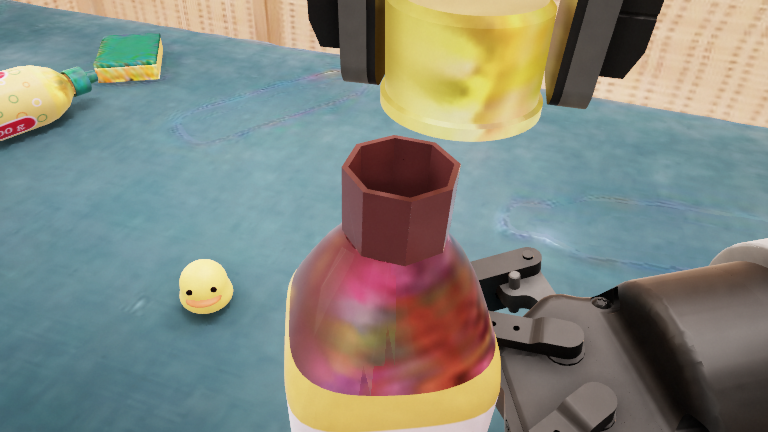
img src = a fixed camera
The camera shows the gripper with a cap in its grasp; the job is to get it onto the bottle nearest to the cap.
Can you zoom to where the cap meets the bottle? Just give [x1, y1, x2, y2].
[190, 0, 590, 400]
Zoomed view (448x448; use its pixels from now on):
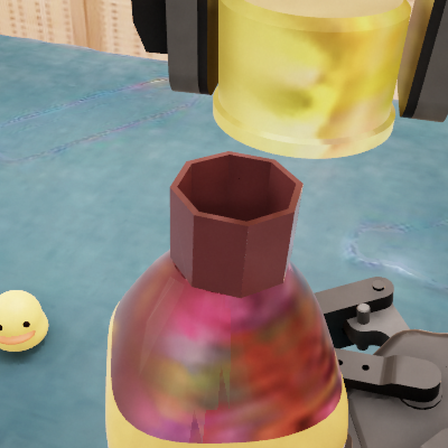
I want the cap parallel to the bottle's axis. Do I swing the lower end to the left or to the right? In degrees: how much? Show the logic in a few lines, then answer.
Lower end at (301, 116)
20 mm back along its center line: (315, 5)
If it were straight, that would be at (317, 5)
The difference has a component of 2.4 px to the left
At about 6.09 px/mm, that's 2.4 / 6.09 = 0.4 mm
Its rear end leans asin(0.4 / 20) = 1° that way, so its lower end points to the right
Answer: Left, 1°
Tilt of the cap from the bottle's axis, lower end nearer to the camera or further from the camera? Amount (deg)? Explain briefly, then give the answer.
If it were straight, the cap would be seen about 65° from end-on
It's seen about 64° from end-on
Its rear end leans 65 - 64 = 1° nearer to the camera, so its lower end points further from the camera
Answer: Further, 1°
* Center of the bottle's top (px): (237, 185)
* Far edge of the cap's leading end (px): (302, 80)
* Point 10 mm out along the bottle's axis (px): (241, 142)
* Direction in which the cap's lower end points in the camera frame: [-0.02, 0.78, 0.63]
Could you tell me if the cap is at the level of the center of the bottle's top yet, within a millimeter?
No
